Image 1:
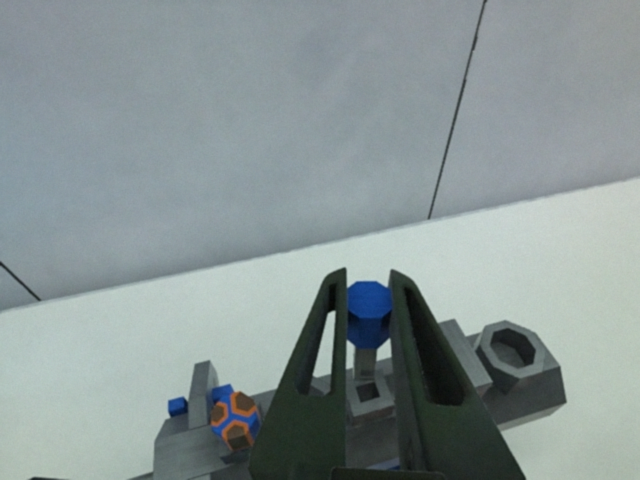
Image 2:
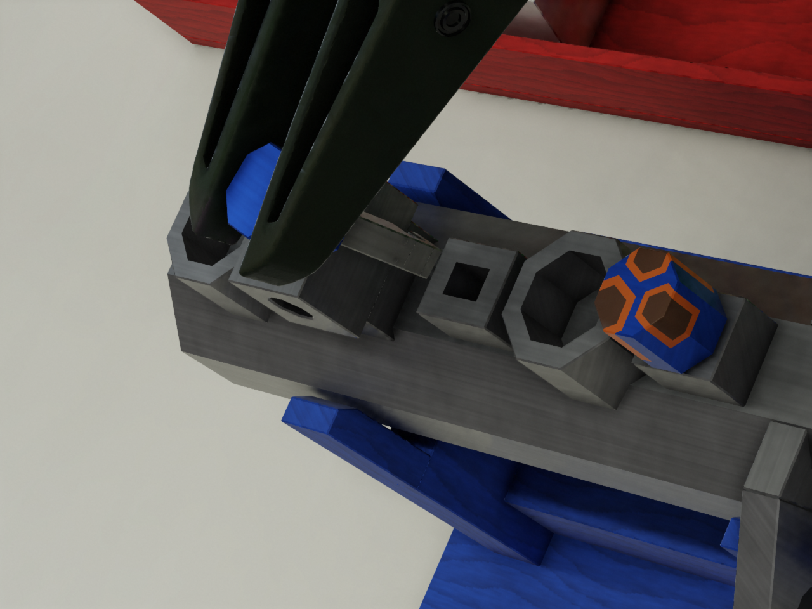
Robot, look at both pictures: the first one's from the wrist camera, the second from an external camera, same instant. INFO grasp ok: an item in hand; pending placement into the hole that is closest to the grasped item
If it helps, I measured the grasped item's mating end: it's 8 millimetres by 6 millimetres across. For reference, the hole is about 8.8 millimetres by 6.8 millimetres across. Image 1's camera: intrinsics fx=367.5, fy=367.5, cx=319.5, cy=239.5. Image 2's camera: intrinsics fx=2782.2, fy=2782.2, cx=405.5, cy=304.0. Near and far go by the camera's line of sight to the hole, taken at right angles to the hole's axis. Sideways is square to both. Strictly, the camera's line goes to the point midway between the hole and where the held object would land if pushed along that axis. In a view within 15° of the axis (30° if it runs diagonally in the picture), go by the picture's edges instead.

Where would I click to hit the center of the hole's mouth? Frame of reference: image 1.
(367, 391)
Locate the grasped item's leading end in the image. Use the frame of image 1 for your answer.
(363, 374)
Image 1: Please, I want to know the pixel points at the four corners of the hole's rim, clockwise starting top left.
(355, 386), (374, 381), (380, 396), (360, 402)
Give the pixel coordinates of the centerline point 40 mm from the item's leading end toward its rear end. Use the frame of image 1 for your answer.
(368, 302)
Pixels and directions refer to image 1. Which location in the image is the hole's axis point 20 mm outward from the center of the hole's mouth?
(371, 371)
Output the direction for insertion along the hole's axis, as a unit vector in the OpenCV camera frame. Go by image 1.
[0.03, 0.68, 0.73]
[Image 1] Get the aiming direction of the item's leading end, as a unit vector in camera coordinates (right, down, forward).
[0.03, 0.80, 0.60]
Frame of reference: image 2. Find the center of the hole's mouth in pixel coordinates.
(466, 281)
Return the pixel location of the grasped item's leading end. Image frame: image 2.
(422, 256)
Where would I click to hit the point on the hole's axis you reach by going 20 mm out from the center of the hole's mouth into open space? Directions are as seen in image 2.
(403, 235)
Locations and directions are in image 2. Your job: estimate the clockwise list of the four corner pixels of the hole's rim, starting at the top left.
(456, 261), (490, 269), (476, 301), (442, 294)
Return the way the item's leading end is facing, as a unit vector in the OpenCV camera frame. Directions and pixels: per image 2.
[0.67, 0.26, 0.69]
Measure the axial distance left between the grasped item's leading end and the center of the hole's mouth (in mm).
15.4 mm
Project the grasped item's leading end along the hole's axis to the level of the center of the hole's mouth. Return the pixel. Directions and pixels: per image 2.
(471, 291)
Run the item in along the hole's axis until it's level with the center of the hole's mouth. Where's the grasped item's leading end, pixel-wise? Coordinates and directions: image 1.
(361, 389)
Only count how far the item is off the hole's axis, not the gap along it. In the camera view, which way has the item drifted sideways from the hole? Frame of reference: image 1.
To the left
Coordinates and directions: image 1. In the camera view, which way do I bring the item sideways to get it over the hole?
To the right
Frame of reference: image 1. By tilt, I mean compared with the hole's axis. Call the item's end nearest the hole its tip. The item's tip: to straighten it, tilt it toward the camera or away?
Away, by 10°.
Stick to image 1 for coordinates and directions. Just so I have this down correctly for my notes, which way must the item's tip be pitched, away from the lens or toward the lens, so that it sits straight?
Away
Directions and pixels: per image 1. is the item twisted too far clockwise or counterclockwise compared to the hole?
clockwise
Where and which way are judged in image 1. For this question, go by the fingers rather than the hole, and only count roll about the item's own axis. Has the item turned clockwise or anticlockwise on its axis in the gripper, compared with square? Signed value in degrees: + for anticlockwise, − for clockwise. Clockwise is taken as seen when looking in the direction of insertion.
3
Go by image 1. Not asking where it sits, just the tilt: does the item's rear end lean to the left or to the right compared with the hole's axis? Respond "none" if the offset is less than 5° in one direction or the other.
none
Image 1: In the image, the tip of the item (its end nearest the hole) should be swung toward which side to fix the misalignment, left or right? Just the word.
left
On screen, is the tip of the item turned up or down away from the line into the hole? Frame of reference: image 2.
up
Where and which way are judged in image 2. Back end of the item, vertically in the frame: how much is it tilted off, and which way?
10°, down
